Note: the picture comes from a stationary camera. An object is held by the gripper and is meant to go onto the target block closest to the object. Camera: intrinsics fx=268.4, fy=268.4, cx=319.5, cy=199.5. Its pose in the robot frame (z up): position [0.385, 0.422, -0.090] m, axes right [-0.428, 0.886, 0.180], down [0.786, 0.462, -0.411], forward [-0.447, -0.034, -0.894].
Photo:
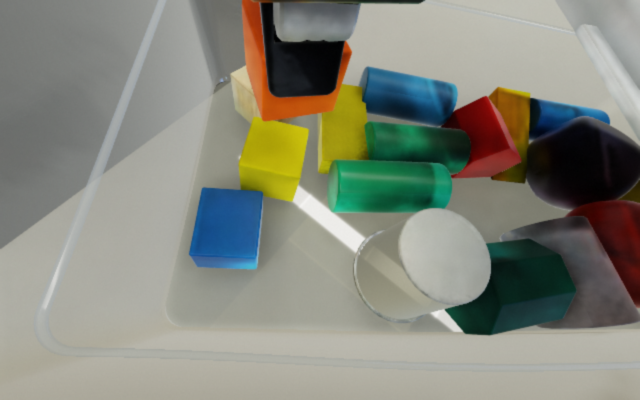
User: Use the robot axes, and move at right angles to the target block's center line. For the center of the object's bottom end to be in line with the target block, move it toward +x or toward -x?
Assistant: +x

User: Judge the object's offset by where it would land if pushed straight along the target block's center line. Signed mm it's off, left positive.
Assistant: -4.1 mm

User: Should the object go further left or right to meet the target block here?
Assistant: left

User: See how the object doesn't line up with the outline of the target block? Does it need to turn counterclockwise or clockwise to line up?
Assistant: clockwise

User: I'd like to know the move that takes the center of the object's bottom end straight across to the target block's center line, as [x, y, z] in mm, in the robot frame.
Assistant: [9.1, -0.2, 0.0]

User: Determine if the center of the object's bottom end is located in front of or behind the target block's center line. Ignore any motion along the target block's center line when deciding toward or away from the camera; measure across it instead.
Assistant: Behind

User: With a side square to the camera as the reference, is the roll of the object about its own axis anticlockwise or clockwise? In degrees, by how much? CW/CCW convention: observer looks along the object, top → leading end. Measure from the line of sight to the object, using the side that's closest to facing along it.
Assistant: 21° anticlockwise

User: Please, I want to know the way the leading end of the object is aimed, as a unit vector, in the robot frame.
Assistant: [0.00, 0.00, -1.00]

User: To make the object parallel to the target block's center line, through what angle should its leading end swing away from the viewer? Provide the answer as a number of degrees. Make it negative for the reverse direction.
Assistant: 0

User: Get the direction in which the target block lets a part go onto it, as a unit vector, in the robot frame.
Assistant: [0.00, 0.00, -1.00]

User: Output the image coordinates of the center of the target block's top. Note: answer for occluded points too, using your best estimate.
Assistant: (275, 144)

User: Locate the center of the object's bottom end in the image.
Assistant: (289, 90)

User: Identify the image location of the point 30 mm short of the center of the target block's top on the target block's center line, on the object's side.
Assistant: (278, 99)

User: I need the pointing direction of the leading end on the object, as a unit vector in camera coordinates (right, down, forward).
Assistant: [-0.18, 0.41, 0.90]

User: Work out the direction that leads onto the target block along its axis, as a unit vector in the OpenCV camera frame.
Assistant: [-0.18, 0.41, 0.89]

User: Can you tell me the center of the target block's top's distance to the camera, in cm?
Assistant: 13.8 cm

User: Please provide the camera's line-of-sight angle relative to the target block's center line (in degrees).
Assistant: 36

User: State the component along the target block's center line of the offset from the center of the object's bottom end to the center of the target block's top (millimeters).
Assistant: 27.6

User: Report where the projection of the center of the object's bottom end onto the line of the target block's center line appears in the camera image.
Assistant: (278, 104)

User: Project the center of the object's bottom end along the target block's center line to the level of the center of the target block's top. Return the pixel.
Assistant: (285, 132)
